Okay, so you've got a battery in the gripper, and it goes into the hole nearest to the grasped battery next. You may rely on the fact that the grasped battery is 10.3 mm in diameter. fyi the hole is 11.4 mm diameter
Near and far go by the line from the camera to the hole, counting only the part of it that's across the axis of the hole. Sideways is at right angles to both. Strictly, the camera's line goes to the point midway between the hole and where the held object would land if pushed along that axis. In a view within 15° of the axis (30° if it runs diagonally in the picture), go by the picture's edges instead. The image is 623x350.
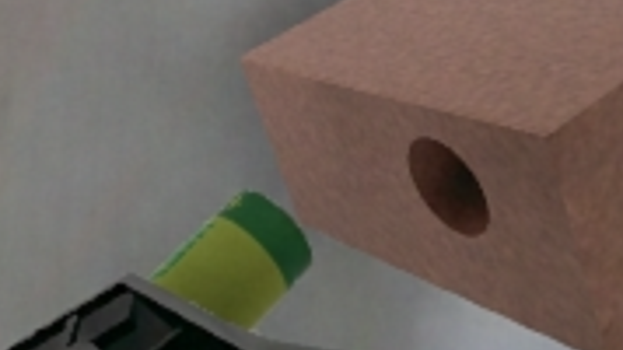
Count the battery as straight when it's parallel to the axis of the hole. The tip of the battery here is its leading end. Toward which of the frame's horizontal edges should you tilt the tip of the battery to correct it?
Toward the bottom edge
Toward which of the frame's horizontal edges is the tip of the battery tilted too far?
Toward the top edge
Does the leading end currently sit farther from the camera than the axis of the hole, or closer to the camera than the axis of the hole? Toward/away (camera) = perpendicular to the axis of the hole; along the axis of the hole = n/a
farther
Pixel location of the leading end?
(283, 220)
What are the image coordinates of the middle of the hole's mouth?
(446, 187)
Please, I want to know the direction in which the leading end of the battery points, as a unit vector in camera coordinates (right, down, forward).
[0.67, -0.57, 0.48]
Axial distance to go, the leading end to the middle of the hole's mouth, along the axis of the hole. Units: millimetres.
15.0 mm
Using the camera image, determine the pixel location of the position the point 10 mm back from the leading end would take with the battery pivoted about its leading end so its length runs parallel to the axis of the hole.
(201, 273)
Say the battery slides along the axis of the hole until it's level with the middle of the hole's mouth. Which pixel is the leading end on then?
(393, 147)
